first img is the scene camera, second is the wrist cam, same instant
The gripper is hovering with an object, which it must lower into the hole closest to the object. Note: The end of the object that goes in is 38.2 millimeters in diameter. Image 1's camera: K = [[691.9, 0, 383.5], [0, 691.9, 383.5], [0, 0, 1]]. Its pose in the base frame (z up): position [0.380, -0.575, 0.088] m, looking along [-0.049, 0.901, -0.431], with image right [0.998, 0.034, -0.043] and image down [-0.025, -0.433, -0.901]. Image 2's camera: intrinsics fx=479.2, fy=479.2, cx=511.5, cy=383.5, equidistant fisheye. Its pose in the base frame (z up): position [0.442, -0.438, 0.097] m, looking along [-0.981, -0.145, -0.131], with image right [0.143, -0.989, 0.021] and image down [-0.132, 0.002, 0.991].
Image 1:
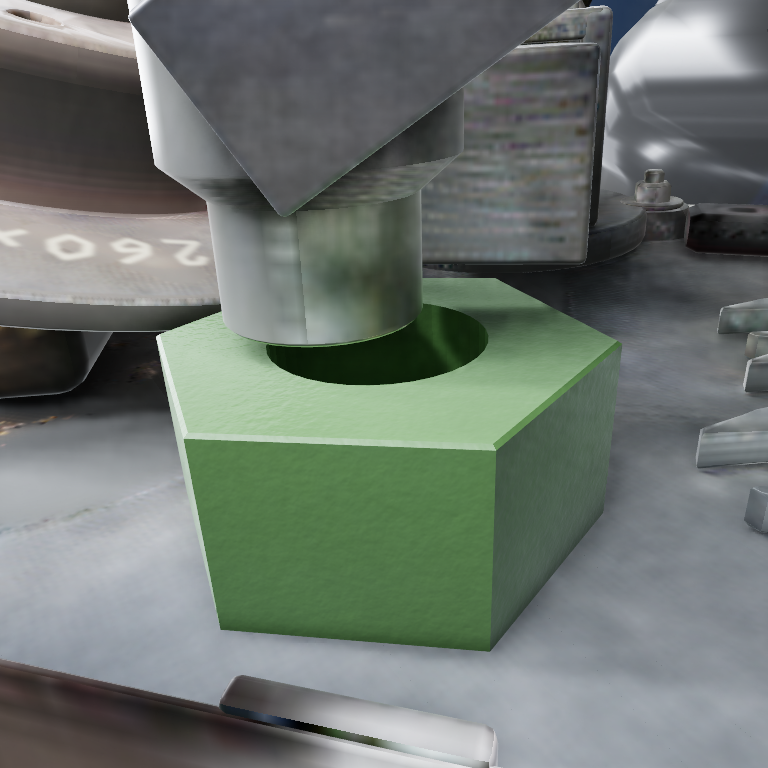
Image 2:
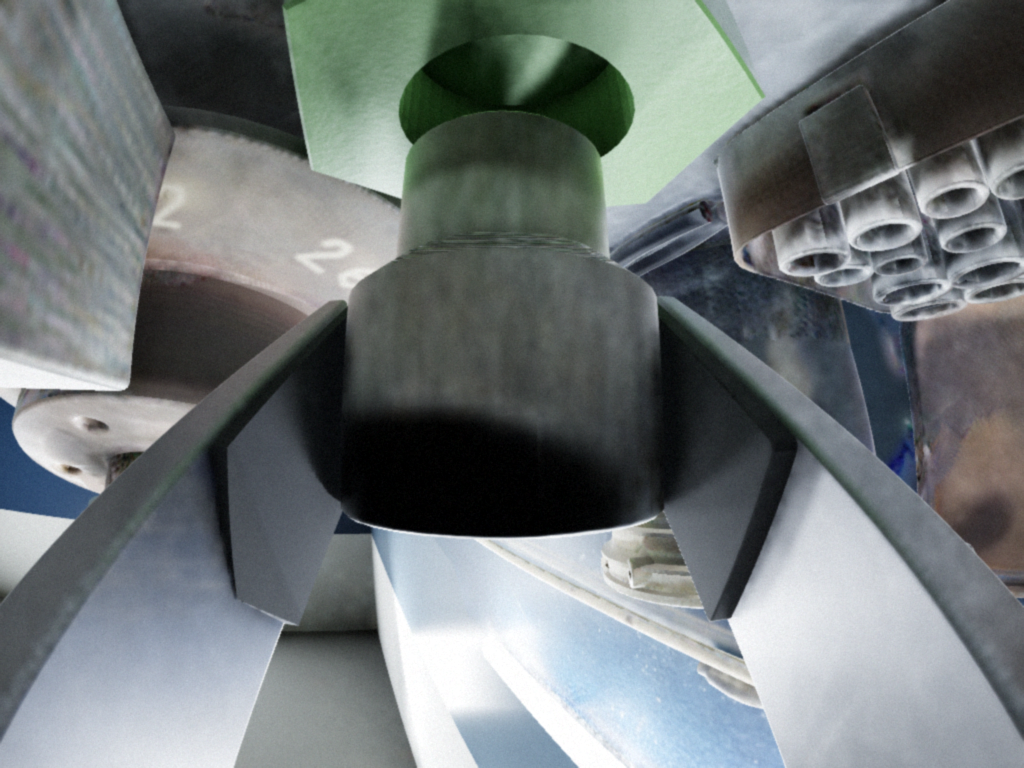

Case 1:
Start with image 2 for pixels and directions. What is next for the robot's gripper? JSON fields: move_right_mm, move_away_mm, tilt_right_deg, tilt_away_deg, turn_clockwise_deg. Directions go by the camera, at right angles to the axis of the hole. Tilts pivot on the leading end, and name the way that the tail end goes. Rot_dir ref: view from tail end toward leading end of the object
{"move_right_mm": 2.8, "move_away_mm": -9.8, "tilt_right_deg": 1, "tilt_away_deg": 0, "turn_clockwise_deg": 0}
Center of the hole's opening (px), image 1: (377, 337)
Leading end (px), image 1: (324, 312)
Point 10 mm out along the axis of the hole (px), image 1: (374, 288)
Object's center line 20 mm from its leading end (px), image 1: (316, 208)
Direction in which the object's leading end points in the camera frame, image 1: [0.04, 0.91, 0.41]
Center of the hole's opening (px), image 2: (517, 119)
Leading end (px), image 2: (503, 169)
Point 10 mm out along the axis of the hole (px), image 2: (518, 162)
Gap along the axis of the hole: 4.9 mm
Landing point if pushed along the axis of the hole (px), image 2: (503, 149)
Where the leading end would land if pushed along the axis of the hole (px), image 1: (326, 336)
